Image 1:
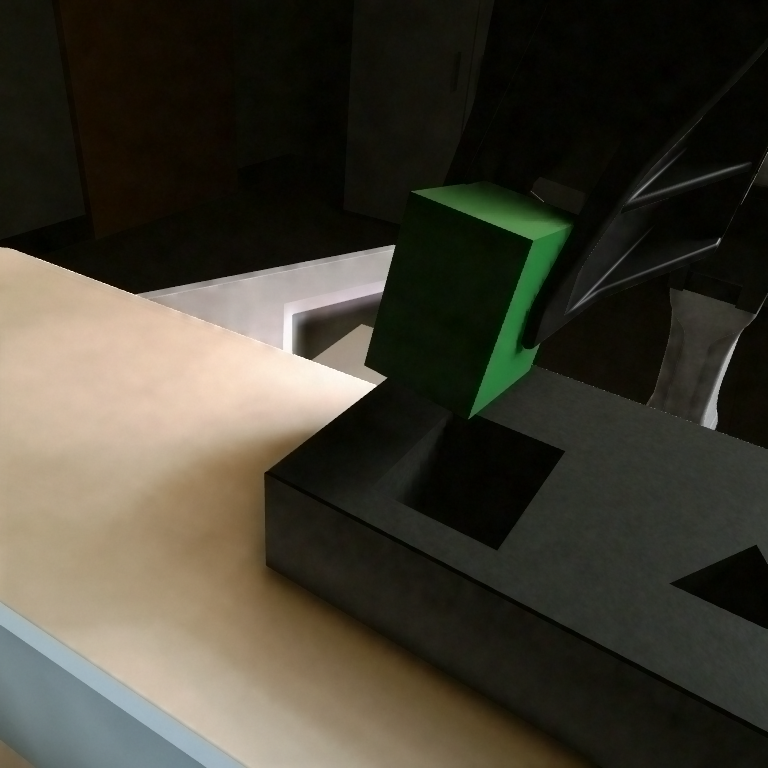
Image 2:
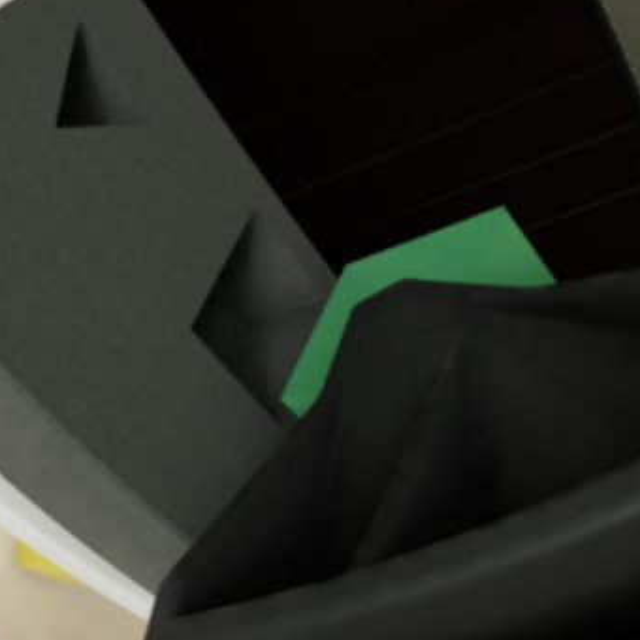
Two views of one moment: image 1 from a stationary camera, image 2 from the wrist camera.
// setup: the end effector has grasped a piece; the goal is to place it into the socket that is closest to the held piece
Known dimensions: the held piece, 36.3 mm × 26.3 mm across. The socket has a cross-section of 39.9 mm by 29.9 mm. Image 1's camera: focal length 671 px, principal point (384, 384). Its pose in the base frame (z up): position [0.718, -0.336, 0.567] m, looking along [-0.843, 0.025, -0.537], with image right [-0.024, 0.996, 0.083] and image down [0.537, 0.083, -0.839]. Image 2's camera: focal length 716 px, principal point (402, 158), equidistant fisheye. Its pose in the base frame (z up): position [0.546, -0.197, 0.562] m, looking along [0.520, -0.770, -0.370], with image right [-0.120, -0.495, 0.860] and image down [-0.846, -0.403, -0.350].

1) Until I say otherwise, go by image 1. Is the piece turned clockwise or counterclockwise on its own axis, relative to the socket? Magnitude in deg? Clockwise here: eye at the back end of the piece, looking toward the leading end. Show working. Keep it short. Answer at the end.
Across its leading end, its midline runs from (405, 344) to (501, 393)
Matched to the socket, that would run from (404, 344) to (501, 392)
So it's rolled about 1° clockwise
Answer: Clockwise, 1 degree
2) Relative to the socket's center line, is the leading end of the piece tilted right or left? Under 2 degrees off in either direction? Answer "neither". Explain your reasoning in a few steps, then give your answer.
Leading end at (451, 368)
30 mm back along its center line: (492, 246)
If it were straight, that would be at (471, 246)
The difference has a component of 20.7 px right
At about 4.77 px/mm, that's 20.7 / 4.77 = 4.3 mm
Its back end leans asin(4.3 / 30) = 8° that way, so its leading end points left
Answer: Left
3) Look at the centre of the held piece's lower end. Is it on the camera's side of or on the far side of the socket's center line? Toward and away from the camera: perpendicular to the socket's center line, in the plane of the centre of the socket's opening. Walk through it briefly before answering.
Image 1: leading end at (451, 368), socket at (473, 468)
Image 2: leading end at (356, 369), socket at (266, 312)
Let g be the gap along the axis, d the offset away from image 1's camera, and s the offset to the right in image 1
s ≈ -8.9 mm
In image 1 it looks 21.8 mm out along the axis: 0.78 g + 0.62 d + 0.02 s = 21.8
In image 2 it looks 13.3 mm out along the axis: 0.81 g - 0.34 d - 0.48 s = 13.3
Solving: g = 17.0 mm, d = 14.0 mm
Answer: Far side
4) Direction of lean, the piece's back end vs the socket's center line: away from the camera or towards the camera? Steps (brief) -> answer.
If it were straight, the piece would be seen about 60° from end-on
It's seen about 65° from end-on
Its back end leans 65 - 60 = 5° away from the camera, so its leading end points towards the camera
Answer: Away
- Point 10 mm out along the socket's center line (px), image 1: (480, 433)
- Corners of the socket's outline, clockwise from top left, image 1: (370, 487), (455, 406), (565, 451), (497, 550)
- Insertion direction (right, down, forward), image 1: [-0.08, 0.84, 0.54]
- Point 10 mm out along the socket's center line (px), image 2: (304, 300)
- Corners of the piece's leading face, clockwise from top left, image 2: (345, 264), (416, 345), (367, 479), (279, 399)
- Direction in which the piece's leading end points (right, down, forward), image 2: [-0.78, 0.36, 0.52]
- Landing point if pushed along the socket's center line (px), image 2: (289, 386)
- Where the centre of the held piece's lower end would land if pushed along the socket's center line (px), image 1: (442, 426)
